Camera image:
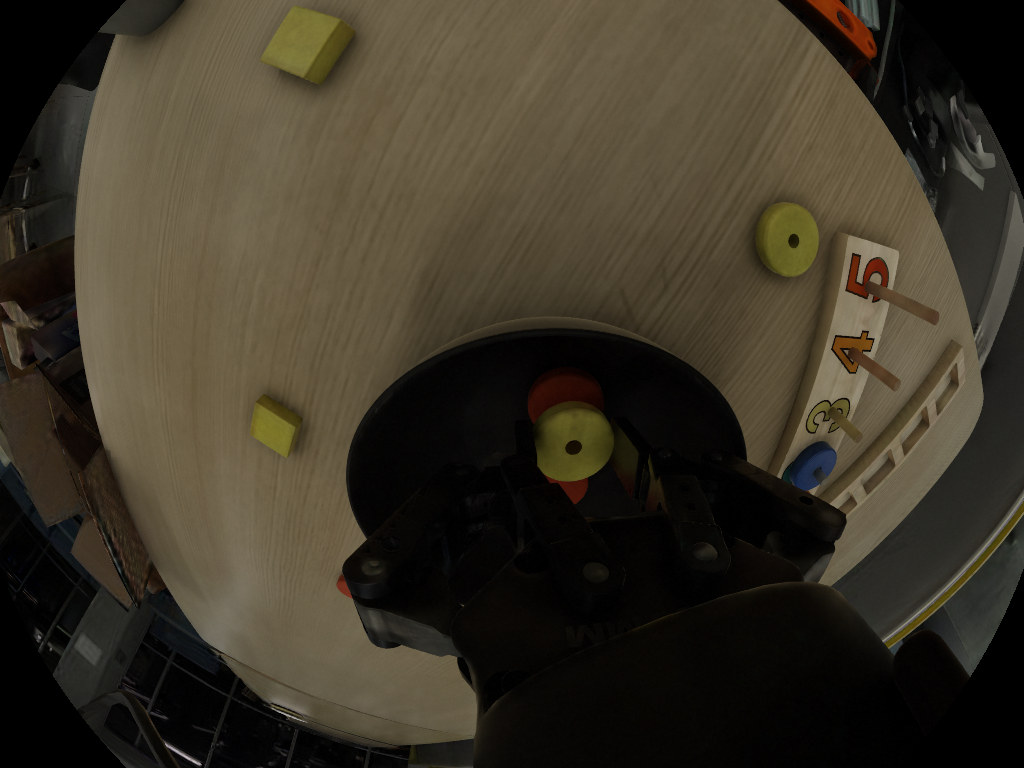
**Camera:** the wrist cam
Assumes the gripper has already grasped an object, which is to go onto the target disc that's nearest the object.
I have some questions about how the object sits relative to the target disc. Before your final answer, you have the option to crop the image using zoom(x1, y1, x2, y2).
zoom(520, 340, 690, 510)
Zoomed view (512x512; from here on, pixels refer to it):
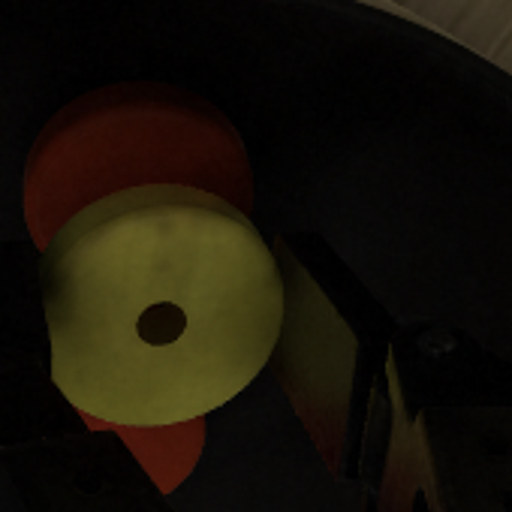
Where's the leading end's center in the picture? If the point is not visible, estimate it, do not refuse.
[150, 292]
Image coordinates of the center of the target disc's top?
[141, 208]
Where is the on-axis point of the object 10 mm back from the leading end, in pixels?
[162, 325]
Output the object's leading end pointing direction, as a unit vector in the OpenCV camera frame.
[-0.04, -0.35, 0.93]
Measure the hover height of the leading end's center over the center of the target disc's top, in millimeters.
13.2
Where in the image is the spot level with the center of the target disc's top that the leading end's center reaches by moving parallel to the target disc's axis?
[142, 243]
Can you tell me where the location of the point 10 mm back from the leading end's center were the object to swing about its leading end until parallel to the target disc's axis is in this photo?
[156, 333]
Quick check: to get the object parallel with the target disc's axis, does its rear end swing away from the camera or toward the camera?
Away
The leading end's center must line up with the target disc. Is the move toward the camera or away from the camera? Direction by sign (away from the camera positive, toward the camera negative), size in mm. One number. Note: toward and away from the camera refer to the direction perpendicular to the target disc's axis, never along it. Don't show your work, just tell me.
-6.7
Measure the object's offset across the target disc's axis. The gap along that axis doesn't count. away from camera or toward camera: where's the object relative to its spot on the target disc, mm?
away from camera, 6.7 mm
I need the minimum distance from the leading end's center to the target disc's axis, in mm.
6.7
